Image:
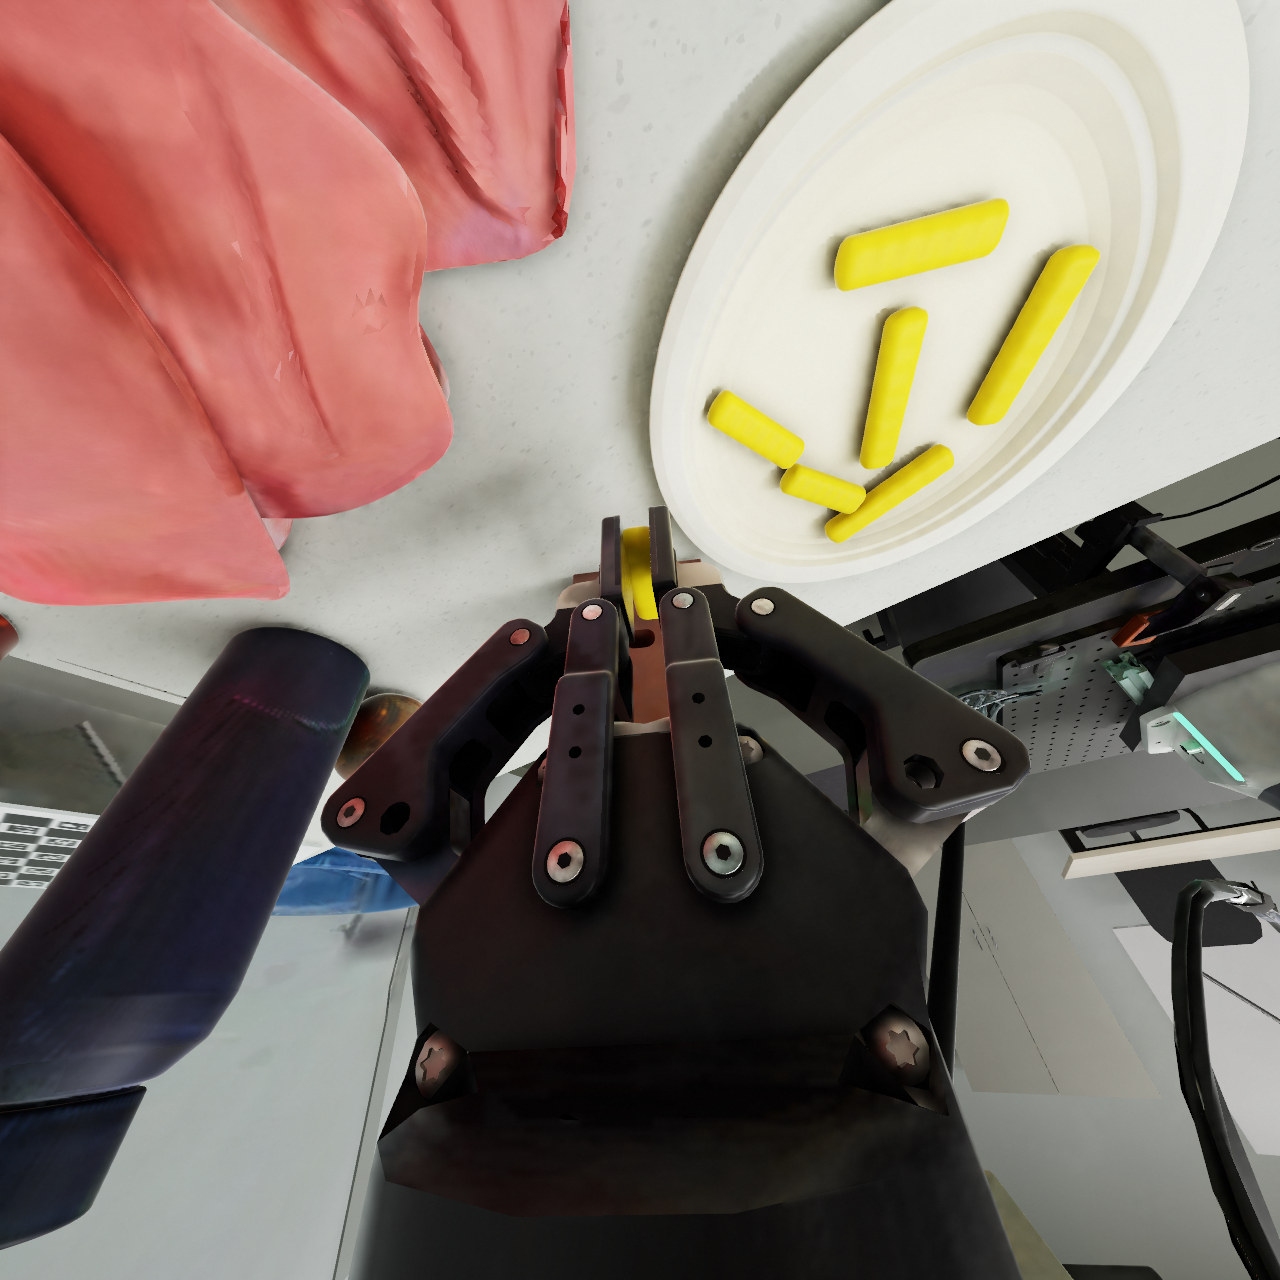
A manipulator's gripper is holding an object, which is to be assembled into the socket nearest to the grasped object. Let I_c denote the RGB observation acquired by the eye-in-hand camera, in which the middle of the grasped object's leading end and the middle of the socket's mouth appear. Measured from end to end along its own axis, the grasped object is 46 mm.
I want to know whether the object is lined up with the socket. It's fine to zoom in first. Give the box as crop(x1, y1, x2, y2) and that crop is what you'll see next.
crop(560, 480, 770, 690)
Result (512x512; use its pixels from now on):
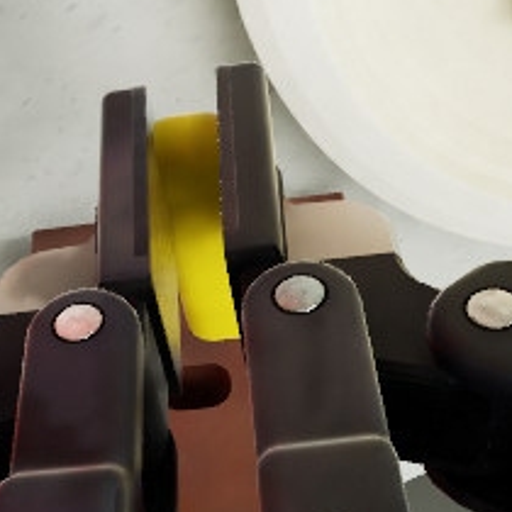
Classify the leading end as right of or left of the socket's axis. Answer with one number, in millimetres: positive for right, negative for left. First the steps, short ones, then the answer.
Leading end at [226, 323], socket at [195, 386]
Gap along the axis ≈ 17.4 mm
Pushed straight in, it lands at [237, 386]
Its miss has a component of 41.6 px right
Scale that way ≈ 5.46 px/mm
Offset = 41.6 / 5.46 = 7.6 mm
Answer: 7.6
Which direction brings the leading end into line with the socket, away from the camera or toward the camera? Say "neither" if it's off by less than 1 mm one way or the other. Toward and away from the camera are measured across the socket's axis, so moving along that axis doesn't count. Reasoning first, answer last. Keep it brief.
Leading end at [226, 323], socket at [195, 386]
Gap along the axis ≈ 17.4 mm
Pushed straight in, it lands at [237, 386]
Its miss has a component of 8.8 px toward the camera
Scale that way ≈ 4.22 px/mm
Offset = 8.8 / 4.22 = 2.1 mm
Answer: Away
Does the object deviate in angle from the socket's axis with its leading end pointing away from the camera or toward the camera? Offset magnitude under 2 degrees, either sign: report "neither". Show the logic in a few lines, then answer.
If it were straight, the object would be seen about 43° from end-on
It's seen about 34° from end-on
Its tail end leans 43 - 34 = 9° toward the camera, so its leading end points away from the camera
Answer: Away
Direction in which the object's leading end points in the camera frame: [0.14, 0.50, 0.86]
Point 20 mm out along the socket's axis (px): [177, 313]
